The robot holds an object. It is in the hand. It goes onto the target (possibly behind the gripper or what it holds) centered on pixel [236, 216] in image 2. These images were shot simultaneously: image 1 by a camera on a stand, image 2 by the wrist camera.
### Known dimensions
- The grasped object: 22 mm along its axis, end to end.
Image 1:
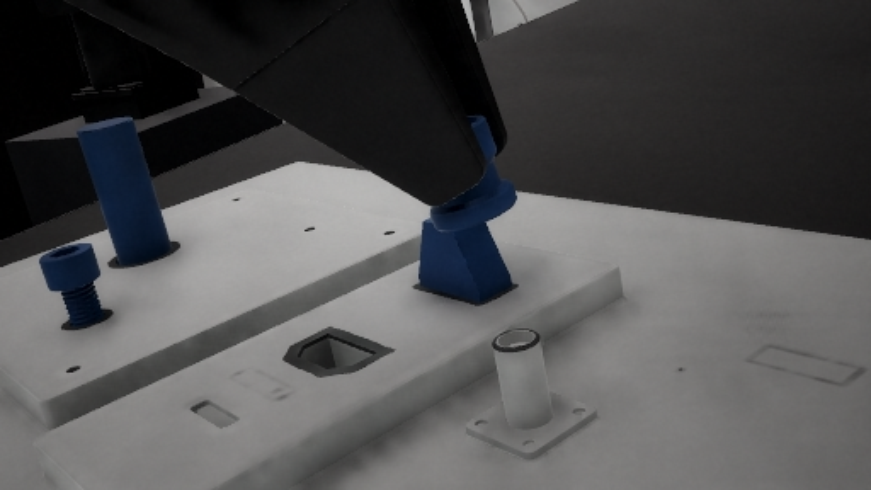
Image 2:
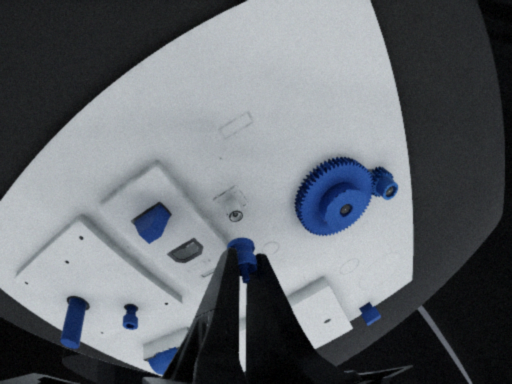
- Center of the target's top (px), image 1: (515, 338)
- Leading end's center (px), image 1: (476, 214)
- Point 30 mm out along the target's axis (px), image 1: (486, 173)
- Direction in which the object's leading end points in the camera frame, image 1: [0.35, 0.90, 0.26]
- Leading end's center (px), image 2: (240, 245)
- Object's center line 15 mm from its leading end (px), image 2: (244, 269)
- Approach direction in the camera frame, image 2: [-0.25, -0.50, 0.83]
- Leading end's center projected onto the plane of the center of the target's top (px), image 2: (232, 220)
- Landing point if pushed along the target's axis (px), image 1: (499, 336)

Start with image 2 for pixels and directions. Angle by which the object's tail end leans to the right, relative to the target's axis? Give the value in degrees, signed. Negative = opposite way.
-6

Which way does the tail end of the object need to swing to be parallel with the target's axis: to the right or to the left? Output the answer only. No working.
Right

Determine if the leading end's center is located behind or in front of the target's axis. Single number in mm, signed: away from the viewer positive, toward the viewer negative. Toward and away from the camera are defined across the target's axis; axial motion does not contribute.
1.8

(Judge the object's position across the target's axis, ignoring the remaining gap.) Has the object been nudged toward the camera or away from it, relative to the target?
Away from it

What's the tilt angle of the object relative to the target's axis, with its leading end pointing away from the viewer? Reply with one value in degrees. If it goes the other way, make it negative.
-8

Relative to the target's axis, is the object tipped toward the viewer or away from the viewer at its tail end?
Away

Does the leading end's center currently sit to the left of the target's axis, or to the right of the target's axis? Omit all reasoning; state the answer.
Left

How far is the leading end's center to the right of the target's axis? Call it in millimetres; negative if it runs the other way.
-2.8

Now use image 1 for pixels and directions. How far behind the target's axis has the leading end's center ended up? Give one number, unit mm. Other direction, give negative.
1.9
